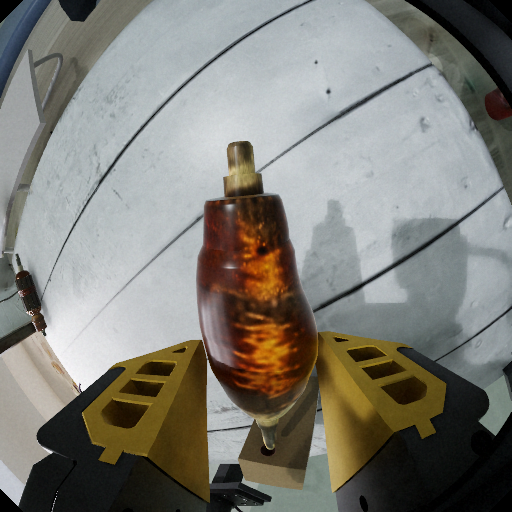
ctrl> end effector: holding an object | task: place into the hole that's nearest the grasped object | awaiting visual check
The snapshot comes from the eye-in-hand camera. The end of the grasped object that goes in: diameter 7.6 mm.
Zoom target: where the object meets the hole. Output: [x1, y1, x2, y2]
[220, 390, 320, 490]
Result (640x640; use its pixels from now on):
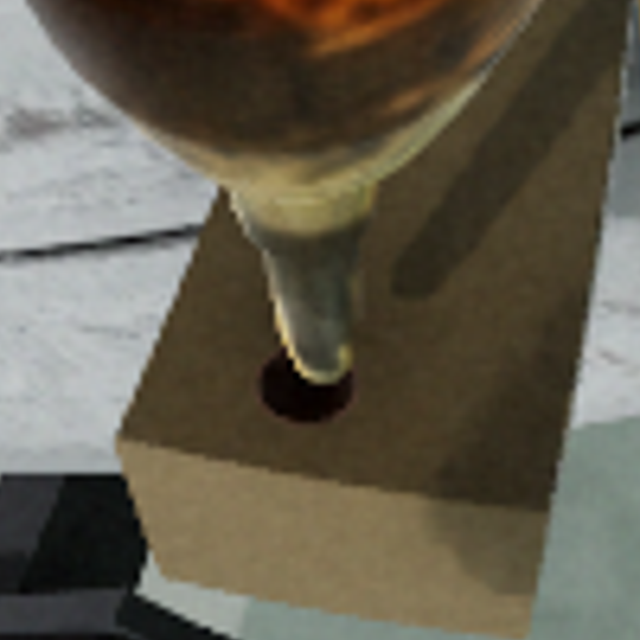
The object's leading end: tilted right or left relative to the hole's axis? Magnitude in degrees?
1 degree right
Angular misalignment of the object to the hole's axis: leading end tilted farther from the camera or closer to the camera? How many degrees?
3 degrees farther
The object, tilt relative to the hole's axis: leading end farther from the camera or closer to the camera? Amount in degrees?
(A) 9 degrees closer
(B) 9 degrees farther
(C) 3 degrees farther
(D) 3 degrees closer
C
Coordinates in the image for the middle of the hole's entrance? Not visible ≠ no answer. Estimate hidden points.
(307, 383)
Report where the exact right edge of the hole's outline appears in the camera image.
(355, 378)
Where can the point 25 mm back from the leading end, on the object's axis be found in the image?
(306, 233)
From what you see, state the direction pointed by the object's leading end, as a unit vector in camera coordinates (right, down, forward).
[0.10, 0.95, 0.30]
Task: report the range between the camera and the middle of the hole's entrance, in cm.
16.0 cm
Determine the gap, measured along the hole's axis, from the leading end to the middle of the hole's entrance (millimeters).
5
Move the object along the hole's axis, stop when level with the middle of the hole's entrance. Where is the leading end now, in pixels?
(327, 381)
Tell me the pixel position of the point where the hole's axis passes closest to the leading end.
(304, 362)
